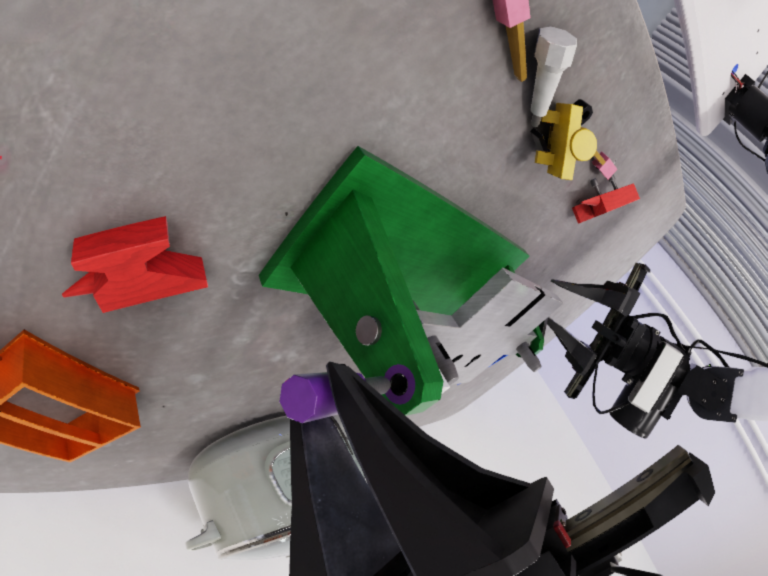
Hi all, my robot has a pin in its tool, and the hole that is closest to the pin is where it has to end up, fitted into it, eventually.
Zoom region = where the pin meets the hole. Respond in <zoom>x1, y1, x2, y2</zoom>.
<zoom>330, 340, 430, 440</zoom>
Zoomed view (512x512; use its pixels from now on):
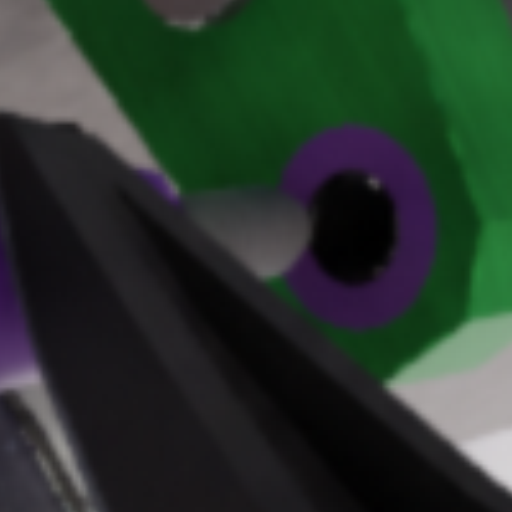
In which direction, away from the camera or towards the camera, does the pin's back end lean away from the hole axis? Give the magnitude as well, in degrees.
16° towards
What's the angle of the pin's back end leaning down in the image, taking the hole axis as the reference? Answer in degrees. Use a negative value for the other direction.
3
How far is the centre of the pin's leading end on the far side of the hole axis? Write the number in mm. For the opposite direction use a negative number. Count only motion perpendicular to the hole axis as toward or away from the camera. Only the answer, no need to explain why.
4
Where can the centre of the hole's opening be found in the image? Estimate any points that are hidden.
(352,227)
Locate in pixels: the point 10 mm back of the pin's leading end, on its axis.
(229,236)
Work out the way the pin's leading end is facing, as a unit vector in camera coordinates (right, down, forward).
[0.42, 0.15, 0.90]
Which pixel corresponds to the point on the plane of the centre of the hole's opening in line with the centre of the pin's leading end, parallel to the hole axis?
(312,225)
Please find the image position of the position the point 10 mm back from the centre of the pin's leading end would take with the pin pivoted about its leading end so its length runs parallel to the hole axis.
(202,233)
